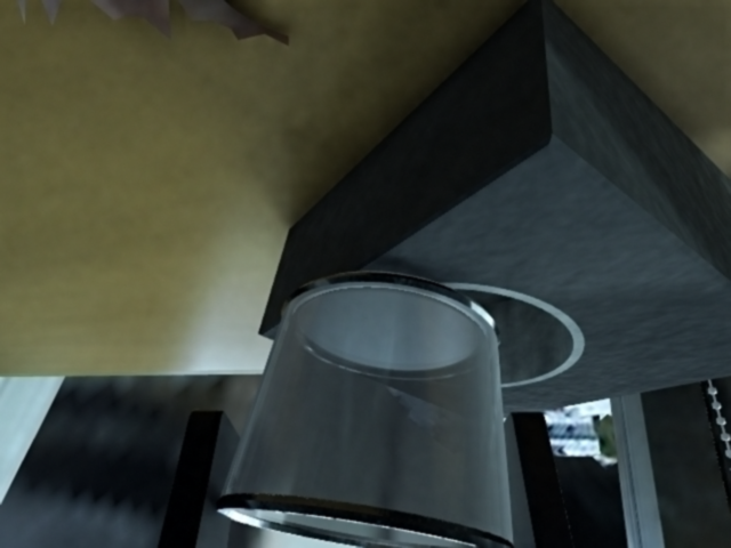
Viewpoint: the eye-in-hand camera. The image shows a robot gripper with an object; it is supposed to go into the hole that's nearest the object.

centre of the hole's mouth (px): (456, 345)
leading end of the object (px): (389, 325)
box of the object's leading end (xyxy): [288, 267, 495, 366]
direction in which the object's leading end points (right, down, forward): [0.14, -0.83, 0.54]
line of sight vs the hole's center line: 65°

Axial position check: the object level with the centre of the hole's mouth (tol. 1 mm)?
yes
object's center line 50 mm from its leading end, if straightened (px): (360, 531)
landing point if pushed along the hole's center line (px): (389, 322)

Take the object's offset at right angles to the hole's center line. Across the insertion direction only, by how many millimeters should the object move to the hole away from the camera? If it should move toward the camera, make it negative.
+10 mm

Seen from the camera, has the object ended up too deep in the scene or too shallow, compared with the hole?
Too shallow

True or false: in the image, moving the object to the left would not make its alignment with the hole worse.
False

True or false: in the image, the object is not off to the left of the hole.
False
